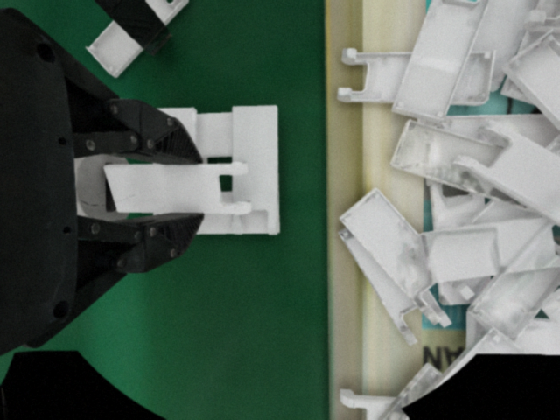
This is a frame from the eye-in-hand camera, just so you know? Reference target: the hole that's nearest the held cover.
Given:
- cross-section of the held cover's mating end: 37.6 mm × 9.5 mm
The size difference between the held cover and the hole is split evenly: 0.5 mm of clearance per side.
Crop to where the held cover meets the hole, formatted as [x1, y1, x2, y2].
[60, 90, 260, 290]
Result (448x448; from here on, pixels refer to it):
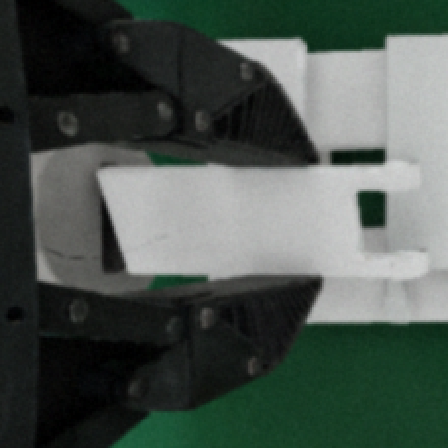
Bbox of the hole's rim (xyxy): [100, 160, 125, 273]
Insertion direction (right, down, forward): [-1.00, -0.02, 0.09]
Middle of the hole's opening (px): (113, 218)
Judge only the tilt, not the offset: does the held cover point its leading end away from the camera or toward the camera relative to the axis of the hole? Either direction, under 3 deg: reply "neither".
neither
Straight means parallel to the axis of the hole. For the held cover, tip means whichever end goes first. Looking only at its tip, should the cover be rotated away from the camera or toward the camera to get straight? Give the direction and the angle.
Toward the camera, 2°
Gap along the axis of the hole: 3 mm
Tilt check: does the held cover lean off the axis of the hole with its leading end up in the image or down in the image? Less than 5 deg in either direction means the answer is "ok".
ok
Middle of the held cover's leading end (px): (120, 220)
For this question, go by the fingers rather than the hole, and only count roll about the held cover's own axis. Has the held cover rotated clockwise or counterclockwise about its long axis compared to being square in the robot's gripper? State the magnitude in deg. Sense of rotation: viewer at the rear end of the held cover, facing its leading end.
Counterclockwise, 19 deg
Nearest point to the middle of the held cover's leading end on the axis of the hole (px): (120, 218)
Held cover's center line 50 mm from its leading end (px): (255, 221)
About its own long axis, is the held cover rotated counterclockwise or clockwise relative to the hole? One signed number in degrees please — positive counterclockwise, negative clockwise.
+21
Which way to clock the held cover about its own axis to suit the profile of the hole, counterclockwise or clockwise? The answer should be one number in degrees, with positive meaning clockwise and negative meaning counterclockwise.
+21
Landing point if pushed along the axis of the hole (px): (112, 220)
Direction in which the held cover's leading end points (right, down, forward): [-0.99, -0.02, 0.12]
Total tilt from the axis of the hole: 2 deg
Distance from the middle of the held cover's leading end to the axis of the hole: 1 mm
